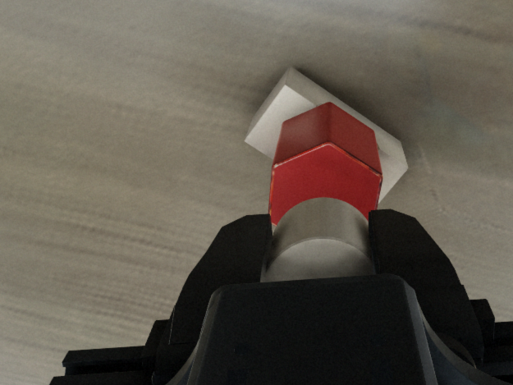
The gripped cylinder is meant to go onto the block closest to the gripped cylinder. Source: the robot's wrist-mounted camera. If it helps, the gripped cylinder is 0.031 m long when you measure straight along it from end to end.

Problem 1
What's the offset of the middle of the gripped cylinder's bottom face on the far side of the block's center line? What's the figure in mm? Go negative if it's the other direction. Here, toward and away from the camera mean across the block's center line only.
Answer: -2.9
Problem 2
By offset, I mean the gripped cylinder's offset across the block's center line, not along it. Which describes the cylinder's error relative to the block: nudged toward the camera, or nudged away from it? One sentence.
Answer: It's nudged toward the camera.
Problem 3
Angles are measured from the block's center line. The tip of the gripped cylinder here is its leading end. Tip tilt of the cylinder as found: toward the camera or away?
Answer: As found, the tip is tilted 11.9° away from the camera.
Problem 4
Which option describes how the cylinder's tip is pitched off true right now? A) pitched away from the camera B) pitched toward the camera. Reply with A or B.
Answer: A
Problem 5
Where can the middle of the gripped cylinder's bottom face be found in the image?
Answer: (323, 246)
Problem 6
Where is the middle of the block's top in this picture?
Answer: (324, 199)
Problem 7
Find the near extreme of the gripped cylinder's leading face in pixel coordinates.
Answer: (324, 196)
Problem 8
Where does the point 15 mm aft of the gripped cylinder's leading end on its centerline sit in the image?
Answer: (323, 269)
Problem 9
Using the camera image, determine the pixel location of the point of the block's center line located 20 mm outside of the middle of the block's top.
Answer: (323, 232)
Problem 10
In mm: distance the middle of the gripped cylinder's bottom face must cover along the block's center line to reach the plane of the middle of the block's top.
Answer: 31.9 mm
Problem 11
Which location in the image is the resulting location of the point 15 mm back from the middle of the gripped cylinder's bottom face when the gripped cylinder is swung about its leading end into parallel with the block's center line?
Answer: (322, 280)
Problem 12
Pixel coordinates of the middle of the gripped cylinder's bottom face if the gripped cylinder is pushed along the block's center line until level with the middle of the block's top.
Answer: (324, 192)
